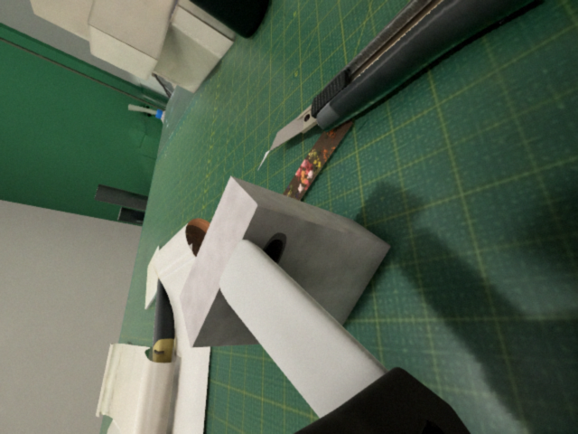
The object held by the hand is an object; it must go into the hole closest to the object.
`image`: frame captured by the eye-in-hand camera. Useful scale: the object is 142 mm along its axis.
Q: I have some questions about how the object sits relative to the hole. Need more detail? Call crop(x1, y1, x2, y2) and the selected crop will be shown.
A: crop(90, 144, 380, 434)
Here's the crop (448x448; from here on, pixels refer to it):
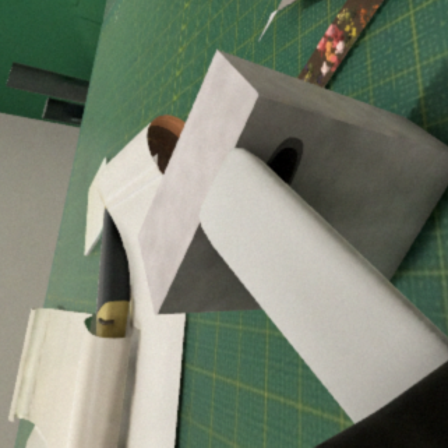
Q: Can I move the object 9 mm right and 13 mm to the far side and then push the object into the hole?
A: Not yet. Tilt the object's tail end 11° left and 20° to the near side, pivoting on its leading end. Then make that move, and guide it straight in.
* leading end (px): (214, 180)
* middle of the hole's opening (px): (269, 193)
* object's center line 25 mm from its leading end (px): (287, 259)
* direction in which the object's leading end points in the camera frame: [-0.68, -0.55, 0.48]
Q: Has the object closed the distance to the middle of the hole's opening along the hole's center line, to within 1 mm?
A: yes
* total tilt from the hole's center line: 22°
